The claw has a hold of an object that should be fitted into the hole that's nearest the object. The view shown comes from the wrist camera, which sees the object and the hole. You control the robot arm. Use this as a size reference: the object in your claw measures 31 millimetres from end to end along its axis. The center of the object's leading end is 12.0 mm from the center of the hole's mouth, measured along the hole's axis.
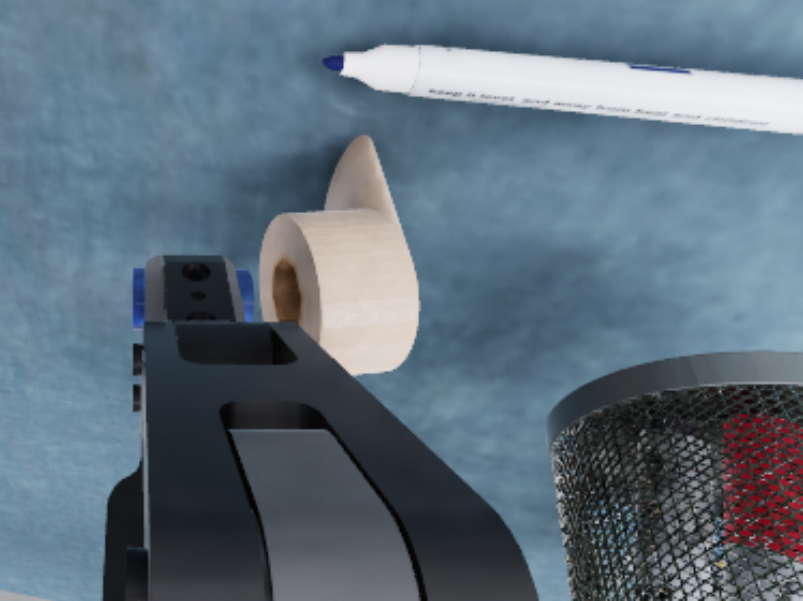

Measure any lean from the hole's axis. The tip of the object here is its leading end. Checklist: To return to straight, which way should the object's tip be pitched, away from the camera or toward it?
The tip should be pitched 5° away from the camera.
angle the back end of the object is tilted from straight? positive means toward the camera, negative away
-5°
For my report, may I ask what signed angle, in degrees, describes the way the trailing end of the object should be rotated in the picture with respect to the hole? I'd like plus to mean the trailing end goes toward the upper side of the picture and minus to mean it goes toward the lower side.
-4°
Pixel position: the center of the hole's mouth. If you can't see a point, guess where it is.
(285, 295)
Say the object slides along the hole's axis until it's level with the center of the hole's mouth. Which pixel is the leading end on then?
(290, 295)
